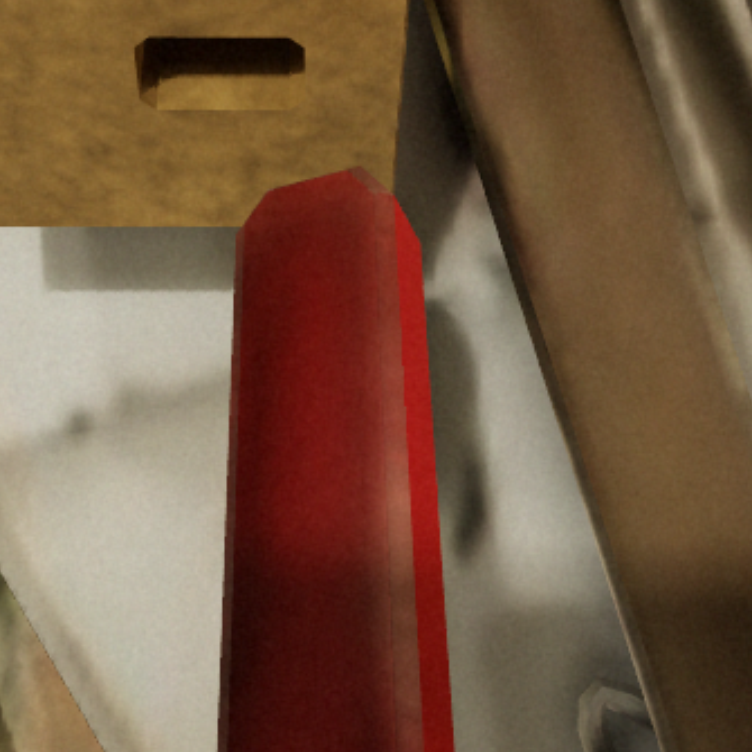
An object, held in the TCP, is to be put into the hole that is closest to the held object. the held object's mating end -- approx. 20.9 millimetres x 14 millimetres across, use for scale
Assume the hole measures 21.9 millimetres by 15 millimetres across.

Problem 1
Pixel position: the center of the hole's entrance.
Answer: (220, 74)
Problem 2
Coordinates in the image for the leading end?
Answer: (328, 201)
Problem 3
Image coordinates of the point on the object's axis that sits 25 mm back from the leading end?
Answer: (329, 367)
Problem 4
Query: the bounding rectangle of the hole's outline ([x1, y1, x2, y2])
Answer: [132, 36, 305, 110]
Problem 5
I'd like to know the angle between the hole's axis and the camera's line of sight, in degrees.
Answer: 50.7
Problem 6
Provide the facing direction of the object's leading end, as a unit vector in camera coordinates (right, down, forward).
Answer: [0.00, -0.69, 0.72]
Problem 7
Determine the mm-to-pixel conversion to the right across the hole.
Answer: 7.7
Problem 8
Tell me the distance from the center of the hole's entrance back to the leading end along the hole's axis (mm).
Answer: 16.1
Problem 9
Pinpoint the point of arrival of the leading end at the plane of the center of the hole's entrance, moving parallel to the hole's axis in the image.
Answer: (327, 102)
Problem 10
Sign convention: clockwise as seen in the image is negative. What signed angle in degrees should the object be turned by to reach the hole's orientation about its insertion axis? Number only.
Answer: -21.8
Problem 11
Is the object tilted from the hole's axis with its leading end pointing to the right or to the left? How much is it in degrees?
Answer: 0.6 degrees right
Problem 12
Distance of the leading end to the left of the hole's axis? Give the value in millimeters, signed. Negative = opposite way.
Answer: -14.0
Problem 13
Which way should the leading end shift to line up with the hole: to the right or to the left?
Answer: left
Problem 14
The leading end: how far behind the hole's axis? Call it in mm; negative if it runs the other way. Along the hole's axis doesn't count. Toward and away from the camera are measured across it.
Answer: 5.5
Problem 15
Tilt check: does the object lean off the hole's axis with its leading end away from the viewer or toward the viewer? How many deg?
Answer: 5.3 degrees away
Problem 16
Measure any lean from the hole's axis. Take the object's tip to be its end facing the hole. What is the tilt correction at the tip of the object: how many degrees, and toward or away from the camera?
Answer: 5.3° toward the camera
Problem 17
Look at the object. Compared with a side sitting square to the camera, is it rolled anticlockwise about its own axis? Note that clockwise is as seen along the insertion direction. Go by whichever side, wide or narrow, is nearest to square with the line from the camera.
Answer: yes
